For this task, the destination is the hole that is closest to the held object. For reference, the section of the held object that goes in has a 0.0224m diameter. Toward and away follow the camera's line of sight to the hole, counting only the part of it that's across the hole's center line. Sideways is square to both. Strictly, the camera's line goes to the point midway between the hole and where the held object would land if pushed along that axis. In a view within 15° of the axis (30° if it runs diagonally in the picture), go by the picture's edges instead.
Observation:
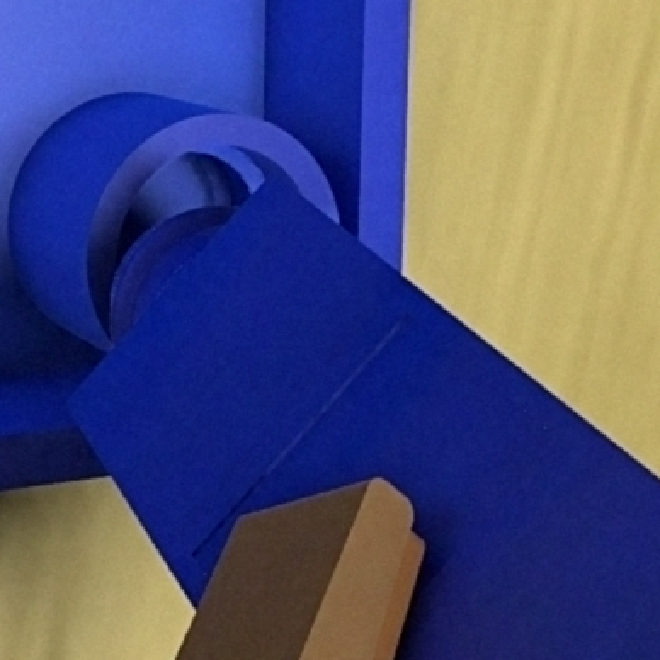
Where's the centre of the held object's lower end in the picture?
[199, 294]
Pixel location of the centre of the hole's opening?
[217, 252]
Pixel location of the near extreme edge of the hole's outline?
[125, 213]
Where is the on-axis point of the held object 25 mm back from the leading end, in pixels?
[273, 374]
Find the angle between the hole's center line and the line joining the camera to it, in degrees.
27.7
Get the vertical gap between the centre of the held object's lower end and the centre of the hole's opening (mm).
4.0
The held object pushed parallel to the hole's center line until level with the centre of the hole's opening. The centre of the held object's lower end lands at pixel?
[183, 287]
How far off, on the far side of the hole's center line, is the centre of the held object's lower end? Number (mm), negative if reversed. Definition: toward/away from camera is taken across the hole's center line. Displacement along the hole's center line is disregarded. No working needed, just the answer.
-2.2
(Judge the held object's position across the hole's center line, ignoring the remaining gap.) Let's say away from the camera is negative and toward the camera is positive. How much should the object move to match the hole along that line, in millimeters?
-2.2 mm
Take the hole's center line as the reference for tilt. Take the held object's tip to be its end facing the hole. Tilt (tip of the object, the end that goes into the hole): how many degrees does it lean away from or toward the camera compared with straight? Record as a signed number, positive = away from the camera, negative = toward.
4.1°
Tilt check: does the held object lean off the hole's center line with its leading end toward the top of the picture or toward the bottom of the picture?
up
